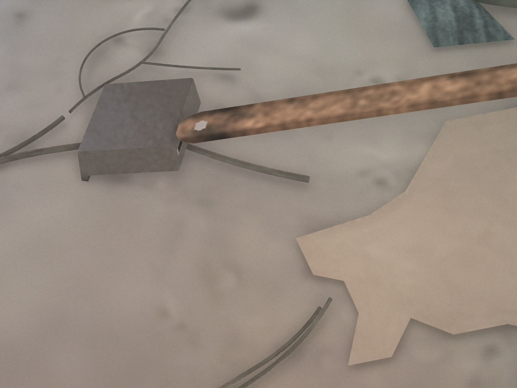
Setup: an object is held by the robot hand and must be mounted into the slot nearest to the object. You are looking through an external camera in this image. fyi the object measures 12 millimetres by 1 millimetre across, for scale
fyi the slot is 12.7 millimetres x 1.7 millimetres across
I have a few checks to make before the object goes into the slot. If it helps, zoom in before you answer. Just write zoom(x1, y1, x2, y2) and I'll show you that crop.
zoom(80, 40, 280, 240)
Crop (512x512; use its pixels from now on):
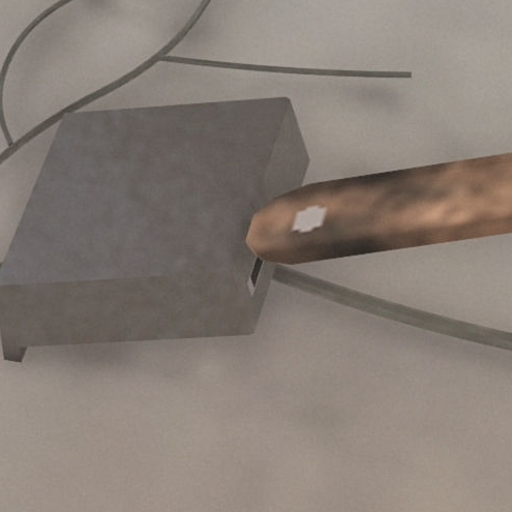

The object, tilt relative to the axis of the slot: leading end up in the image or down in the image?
down

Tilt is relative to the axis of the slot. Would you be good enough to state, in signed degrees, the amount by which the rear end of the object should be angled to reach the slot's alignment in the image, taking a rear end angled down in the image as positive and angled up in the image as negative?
+4°

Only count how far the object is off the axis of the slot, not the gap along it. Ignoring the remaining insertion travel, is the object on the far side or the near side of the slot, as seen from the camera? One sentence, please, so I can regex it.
It is on the near side.

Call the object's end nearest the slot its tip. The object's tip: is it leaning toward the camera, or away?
away

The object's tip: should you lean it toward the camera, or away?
toward

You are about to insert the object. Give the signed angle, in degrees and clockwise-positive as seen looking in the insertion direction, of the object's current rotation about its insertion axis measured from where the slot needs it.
-2°

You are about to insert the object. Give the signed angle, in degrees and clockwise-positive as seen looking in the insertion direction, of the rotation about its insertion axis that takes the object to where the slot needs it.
+2°
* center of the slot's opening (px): (264, 245)
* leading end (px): (251, 231)
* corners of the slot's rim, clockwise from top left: (274, 203), (278, 214), (254, 288), (250, 276)
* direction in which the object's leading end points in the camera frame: [-0.92, 0.12, 0.36]
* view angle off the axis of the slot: 70°
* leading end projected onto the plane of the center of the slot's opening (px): (234, 232)
